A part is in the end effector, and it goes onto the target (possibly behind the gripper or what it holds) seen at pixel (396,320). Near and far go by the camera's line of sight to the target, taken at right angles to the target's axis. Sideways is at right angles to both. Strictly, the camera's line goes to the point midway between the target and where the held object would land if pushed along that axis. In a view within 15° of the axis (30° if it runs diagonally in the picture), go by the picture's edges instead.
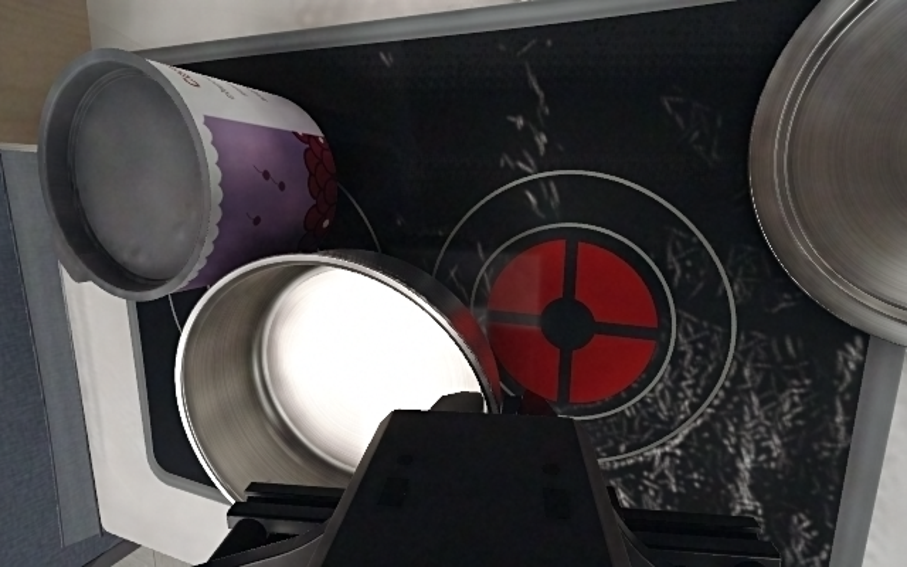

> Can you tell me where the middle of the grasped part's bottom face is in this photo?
[369, 377]

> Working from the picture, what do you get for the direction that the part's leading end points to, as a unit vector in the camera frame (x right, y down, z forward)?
[0.23, -0.29, 0.93]

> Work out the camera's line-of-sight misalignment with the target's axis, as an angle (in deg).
32°

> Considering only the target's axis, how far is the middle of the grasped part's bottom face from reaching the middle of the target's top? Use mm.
12.5 mm

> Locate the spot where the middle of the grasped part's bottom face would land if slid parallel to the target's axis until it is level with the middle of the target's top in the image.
[387, 364]

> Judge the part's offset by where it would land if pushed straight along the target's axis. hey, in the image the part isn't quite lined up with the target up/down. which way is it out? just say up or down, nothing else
down

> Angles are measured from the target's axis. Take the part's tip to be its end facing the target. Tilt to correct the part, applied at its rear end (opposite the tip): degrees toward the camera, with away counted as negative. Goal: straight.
-2°

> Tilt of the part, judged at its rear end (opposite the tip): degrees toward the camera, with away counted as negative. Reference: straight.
2°

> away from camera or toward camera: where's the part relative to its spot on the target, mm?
away from camera, 12.7 mm

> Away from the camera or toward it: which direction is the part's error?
Away from the camera.

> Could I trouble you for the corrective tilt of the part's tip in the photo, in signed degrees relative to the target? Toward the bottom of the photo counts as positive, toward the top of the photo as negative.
+9°

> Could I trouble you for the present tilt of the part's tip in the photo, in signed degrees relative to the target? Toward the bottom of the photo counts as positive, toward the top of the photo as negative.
-9°
